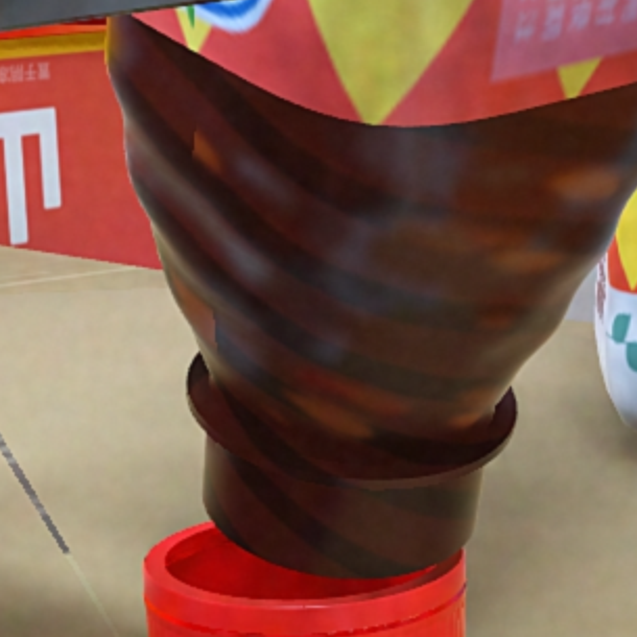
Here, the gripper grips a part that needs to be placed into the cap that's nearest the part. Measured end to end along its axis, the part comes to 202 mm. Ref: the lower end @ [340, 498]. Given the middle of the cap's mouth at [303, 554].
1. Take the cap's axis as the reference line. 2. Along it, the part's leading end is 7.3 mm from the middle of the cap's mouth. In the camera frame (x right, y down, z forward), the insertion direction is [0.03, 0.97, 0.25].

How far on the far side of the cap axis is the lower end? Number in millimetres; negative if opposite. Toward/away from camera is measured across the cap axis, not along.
-0.8

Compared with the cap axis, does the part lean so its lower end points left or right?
left

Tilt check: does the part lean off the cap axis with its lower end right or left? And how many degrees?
left, 7 degrees

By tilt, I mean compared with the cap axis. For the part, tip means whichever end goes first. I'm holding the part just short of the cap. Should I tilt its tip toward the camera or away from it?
Toward the camera.

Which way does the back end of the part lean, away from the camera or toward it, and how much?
Toward the camera, 17 degrees.
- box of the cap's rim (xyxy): [163, 514, 443, 600]
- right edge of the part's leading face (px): [477, 507]
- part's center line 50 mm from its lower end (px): [383, 116]
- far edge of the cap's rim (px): [303, 514]
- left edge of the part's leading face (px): [201, 489]
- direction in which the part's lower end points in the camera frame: [-0.09, 0.85, 0.52]
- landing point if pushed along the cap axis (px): [341, 555]
